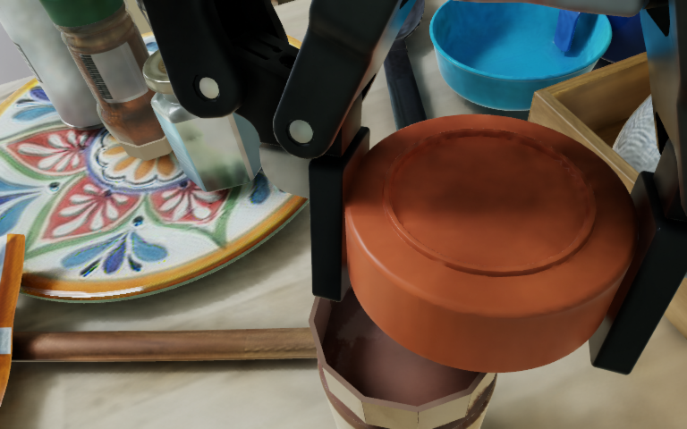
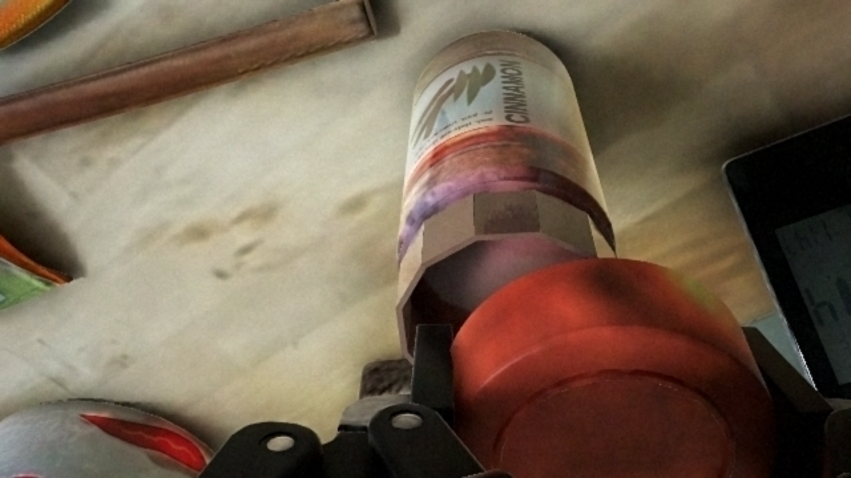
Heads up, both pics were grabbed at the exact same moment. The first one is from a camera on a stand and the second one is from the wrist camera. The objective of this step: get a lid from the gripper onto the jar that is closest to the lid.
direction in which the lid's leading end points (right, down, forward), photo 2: [0.03, -0.50, 0.86]
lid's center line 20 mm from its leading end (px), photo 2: (611, 460)
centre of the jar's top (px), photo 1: (405, 312)
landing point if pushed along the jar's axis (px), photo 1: (464, 305)

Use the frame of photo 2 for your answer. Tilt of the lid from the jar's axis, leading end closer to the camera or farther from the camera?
farther

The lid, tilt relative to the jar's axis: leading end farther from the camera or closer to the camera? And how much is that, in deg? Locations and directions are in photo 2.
farther, 4°
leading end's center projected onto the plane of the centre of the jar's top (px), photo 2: (579, 307)
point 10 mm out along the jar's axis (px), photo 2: (513, 357)
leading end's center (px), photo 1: (473, 255)
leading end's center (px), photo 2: (594, 383)

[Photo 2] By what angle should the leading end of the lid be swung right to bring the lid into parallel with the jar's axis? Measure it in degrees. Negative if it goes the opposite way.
1

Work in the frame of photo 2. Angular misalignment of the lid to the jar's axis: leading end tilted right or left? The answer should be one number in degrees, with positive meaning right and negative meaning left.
-1
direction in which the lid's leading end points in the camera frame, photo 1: [0.07, 0.68, 0.73]
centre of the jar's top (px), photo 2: (510, 326)

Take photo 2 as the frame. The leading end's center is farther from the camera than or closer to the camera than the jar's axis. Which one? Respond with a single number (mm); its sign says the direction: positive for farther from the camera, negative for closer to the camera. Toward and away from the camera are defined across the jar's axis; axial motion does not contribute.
-3.3

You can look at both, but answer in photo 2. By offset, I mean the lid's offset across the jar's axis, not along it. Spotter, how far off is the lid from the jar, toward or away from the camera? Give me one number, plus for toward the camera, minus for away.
+3.3 mm
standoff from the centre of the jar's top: 23.2 mm
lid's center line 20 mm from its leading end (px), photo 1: (485, 193)
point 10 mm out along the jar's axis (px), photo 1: (405, 293)
